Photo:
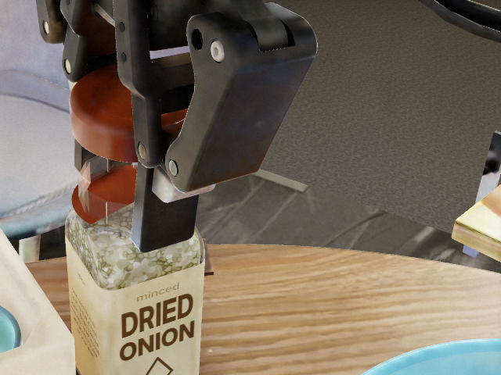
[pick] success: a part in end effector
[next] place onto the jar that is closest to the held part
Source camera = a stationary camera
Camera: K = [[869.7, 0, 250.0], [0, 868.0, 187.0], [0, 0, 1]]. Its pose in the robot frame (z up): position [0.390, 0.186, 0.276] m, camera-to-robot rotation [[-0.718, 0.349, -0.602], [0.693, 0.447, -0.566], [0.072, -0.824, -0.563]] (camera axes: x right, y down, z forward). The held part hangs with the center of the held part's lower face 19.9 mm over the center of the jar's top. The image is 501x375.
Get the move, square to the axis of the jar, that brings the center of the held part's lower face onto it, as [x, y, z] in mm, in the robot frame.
[2.1, 0.5, 0.0]

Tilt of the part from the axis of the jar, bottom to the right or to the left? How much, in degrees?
1 degree right

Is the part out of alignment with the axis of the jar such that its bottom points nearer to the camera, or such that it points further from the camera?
Further

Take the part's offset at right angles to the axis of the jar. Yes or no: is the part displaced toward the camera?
No

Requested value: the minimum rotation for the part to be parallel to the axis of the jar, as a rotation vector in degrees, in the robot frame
[3, -3, 0]

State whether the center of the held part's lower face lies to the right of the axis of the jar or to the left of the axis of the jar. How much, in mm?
1.4 mm right

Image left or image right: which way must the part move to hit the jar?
Image left

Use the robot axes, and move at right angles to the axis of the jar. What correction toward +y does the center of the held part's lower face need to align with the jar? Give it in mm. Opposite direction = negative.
0.5

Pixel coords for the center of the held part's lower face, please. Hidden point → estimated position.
(137,124)

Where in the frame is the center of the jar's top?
(133,175)

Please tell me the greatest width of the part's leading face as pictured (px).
131

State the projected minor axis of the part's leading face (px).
73

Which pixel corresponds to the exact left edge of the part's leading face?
(71,124)

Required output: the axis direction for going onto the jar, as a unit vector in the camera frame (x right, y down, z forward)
[-0.07, 0.82, 0.56]

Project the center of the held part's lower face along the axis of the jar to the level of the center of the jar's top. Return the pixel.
(137,172)

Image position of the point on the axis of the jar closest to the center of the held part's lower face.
(133,127)
